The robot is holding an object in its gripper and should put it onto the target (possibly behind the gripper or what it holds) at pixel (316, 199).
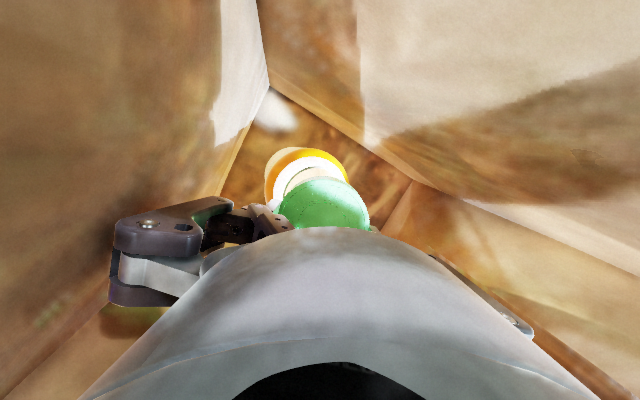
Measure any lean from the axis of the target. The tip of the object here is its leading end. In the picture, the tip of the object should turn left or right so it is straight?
left

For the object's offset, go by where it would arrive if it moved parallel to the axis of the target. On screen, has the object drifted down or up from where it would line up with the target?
Down

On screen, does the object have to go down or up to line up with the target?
Up
